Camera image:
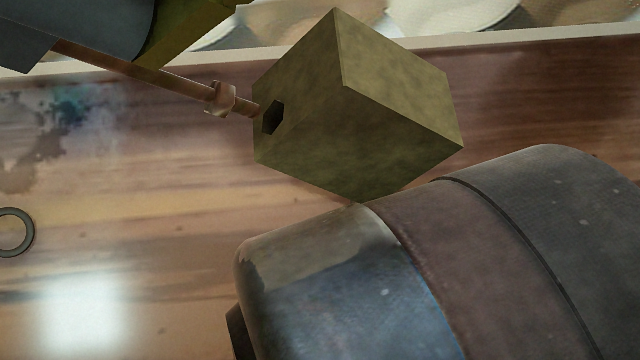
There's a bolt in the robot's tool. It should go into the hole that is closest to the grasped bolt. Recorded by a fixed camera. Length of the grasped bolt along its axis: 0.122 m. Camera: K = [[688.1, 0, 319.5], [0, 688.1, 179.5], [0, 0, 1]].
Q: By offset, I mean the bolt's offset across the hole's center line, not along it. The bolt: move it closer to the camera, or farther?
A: Closer

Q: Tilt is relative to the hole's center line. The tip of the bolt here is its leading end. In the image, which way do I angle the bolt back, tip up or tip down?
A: Tip down

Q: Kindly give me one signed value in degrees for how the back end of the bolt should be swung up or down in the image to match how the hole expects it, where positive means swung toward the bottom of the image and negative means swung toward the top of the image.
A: -4°
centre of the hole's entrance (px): (272, 117)
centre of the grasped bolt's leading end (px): (256, 112)
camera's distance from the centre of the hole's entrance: 19.6 cm
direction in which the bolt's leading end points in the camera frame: [0.79, 0.23, 0.57]
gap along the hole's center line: 2.1 mm
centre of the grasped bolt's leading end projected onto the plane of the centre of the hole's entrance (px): (262, 114)
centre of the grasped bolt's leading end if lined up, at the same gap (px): (266, 114)
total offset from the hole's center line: 6.1 mm
